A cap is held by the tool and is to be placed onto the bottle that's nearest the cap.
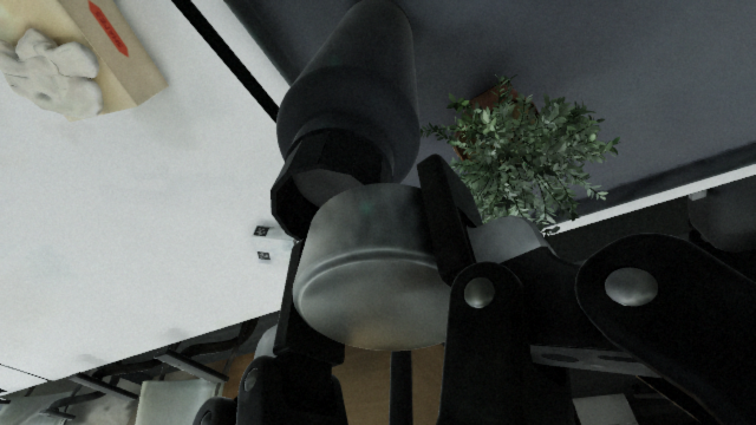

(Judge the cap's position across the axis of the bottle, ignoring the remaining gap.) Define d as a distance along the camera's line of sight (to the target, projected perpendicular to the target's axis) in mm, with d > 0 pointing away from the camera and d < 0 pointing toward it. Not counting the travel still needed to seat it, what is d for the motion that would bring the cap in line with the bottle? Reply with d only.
7
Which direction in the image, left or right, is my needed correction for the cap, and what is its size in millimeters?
Left, 22 mm
